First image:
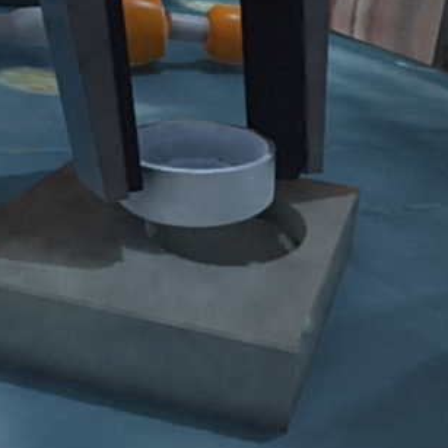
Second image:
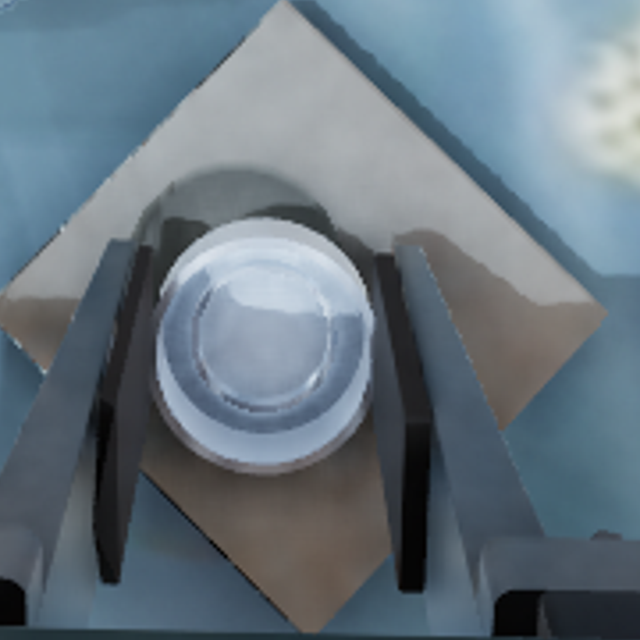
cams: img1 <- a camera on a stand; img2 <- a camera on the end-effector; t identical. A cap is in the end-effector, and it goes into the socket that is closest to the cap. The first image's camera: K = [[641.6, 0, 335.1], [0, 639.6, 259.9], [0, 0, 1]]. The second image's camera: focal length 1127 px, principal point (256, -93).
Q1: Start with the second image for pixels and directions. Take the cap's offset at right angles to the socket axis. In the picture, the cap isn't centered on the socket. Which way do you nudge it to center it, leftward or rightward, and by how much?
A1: Leftward, 4.7 mm
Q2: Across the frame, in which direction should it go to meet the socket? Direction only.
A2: left
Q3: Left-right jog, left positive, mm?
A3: 4.7 mm
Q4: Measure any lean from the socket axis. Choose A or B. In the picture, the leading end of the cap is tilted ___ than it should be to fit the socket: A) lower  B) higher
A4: B
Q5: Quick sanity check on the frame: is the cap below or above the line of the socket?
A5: Below
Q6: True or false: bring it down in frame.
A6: False
